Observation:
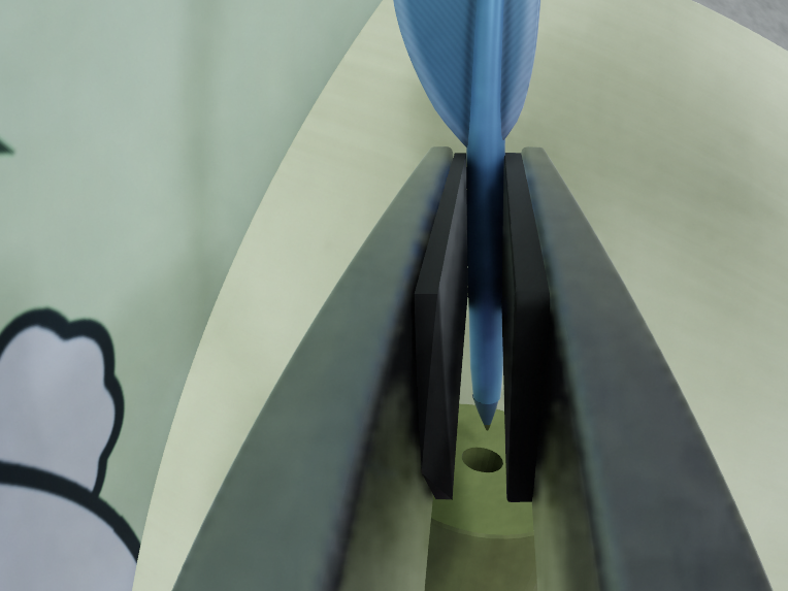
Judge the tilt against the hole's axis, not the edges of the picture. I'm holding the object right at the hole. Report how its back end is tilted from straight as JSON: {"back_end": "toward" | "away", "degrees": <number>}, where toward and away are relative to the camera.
{"back_end": "toward", "degrees": 6}
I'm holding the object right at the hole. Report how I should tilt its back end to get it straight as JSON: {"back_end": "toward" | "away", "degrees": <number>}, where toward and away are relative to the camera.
{"back_end": "away", "degrees": 6}
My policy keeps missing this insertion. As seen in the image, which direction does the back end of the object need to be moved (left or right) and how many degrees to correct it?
Right, 12 degrees
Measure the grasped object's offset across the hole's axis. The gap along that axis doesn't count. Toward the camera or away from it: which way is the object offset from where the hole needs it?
Away
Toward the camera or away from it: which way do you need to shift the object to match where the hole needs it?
Toward
